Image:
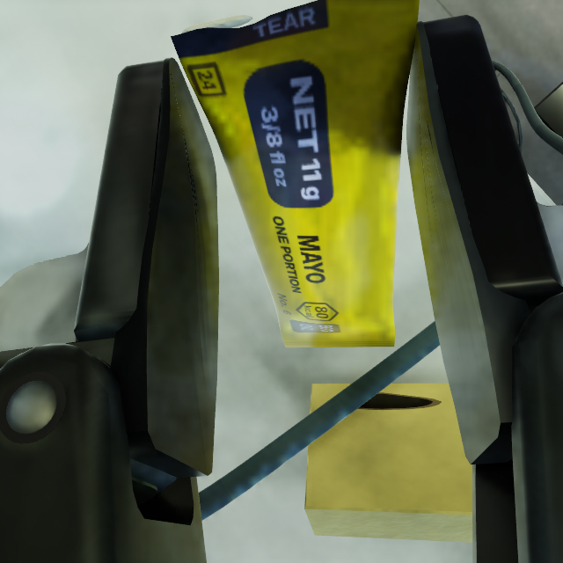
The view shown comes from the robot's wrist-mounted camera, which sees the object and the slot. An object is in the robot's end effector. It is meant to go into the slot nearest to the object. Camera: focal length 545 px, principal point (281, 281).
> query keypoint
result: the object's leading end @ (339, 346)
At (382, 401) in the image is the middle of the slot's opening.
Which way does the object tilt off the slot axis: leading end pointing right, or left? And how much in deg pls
1° left

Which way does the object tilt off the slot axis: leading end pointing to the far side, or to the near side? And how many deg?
10° to the far side

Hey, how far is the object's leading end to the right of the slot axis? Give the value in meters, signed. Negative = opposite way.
-0.0110

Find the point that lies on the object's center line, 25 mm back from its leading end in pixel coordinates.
(333, 304)

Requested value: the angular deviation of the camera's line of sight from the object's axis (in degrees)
23

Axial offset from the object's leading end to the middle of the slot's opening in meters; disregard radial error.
0.0326 m

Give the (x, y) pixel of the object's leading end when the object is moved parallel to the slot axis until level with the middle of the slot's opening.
(347, 403)
